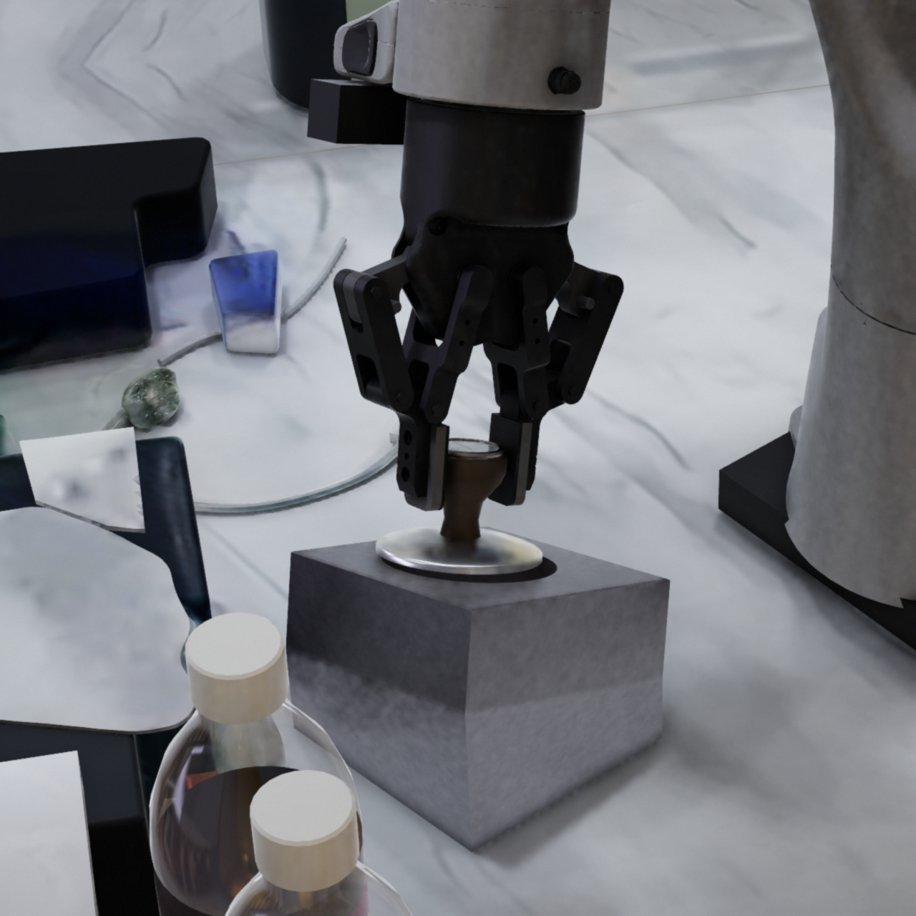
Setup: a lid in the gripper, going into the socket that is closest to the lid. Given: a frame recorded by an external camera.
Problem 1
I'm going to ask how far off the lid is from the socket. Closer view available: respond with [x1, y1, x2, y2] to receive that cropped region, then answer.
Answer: [230, 330, 570, 670]
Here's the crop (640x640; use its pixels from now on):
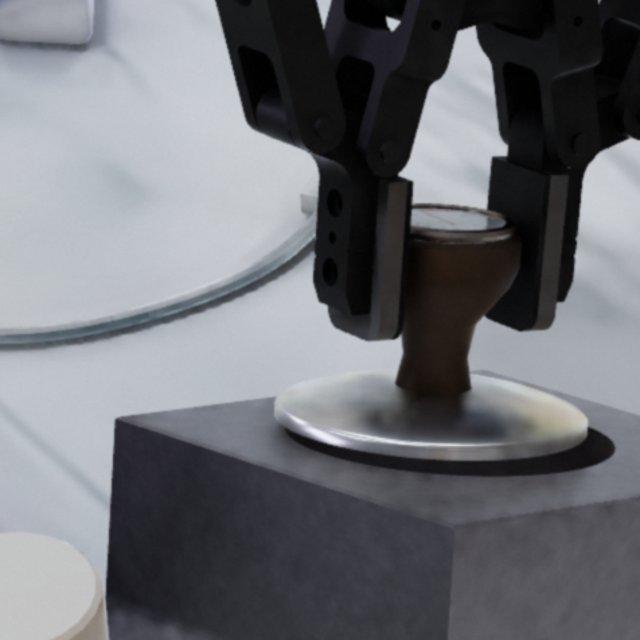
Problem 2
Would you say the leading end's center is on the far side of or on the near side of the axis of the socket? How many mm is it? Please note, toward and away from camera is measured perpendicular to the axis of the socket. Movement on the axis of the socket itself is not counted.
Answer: 1.8 mm to the far side
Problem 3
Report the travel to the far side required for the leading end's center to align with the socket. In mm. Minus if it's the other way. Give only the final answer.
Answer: -1.8
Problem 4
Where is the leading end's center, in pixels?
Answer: [430, 422]
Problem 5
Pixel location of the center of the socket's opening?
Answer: [450, 437]
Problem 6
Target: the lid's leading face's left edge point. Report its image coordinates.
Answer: [274, 411]
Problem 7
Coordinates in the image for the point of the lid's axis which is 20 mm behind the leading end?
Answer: [436, 337]
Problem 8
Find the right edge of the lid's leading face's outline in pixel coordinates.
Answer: [587, 432]
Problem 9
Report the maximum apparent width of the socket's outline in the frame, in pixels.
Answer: 331
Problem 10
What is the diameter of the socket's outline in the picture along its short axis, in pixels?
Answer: 74
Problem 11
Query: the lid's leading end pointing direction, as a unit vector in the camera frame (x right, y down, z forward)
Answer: [-0.07, 0.98, 0.20]
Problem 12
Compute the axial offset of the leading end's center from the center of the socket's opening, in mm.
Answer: 2.8
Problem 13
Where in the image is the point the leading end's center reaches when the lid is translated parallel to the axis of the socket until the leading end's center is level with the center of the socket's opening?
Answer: [430, 434]
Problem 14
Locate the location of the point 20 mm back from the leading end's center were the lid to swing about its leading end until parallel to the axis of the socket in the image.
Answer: [436, 337]
